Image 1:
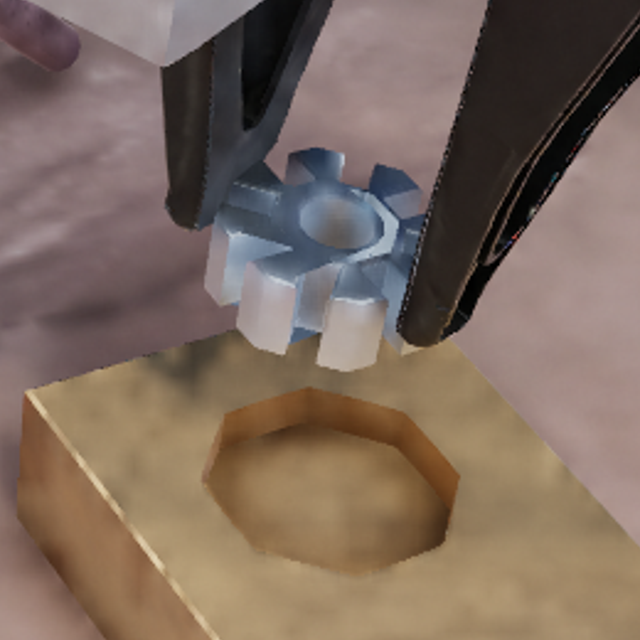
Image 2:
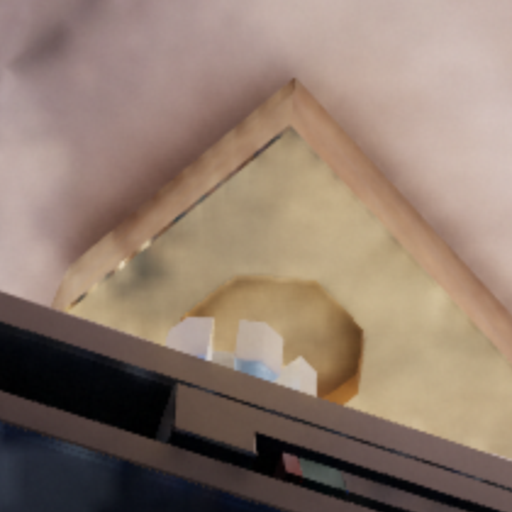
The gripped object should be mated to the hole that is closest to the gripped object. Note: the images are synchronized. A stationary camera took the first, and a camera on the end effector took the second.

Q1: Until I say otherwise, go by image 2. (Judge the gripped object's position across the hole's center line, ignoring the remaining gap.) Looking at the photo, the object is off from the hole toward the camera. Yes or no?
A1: Yes

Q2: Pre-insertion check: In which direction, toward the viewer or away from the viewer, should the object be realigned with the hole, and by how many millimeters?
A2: Away from the viewer, 8 mm

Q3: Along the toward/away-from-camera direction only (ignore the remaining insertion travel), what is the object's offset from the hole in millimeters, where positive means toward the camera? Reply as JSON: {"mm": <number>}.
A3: {"mm": 8}

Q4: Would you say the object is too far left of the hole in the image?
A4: Yes

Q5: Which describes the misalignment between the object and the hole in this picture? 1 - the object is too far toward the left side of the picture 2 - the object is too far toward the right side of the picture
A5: 1
